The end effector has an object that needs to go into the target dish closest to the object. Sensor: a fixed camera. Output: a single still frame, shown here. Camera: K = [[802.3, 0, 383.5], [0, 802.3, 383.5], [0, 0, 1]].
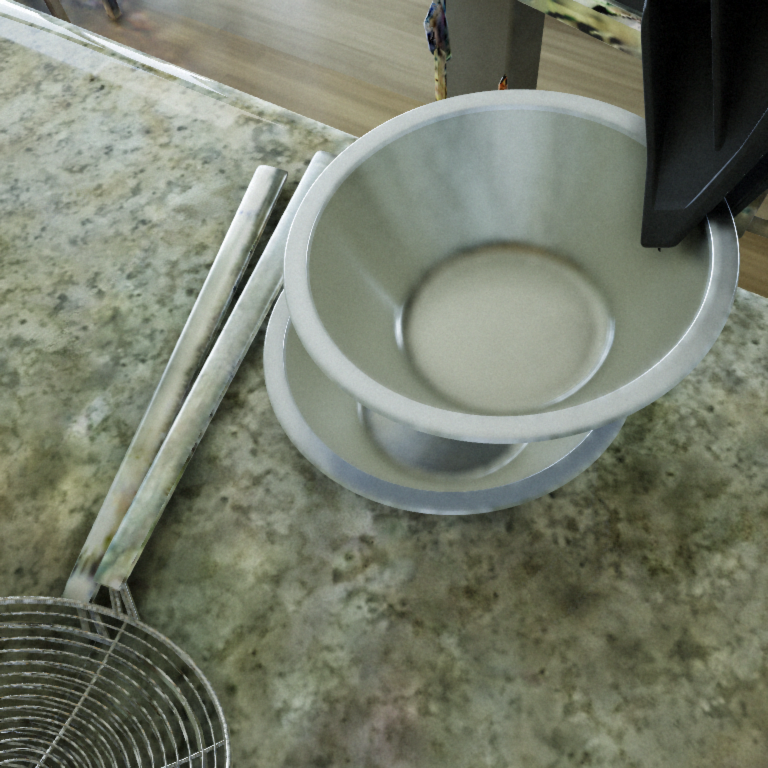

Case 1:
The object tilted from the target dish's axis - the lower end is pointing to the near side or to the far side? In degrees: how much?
2° to the far side

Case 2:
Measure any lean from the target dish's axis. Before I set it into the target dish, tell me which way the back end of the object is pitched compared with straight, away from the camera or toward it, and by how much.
Toward the camera by 2°

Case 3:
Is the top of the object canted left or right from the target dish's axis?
left

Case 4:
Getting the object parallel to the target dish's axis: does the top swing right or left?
right
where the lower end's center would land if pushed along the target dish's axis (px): (501, 341)
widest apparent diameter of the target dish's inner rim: 337 px
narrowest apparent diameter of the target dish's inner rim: 273 px
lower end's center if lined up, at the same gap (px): (448, 324)
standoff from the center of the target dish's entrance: 8.6 mm
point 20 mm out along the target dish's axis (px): (448, 305)
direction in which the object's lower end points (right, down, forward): [0.13, 0.51, 0.85]
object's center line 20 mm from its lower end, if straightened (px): (506, 293)
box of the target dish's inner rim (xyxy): [282, 217, 619, 490]
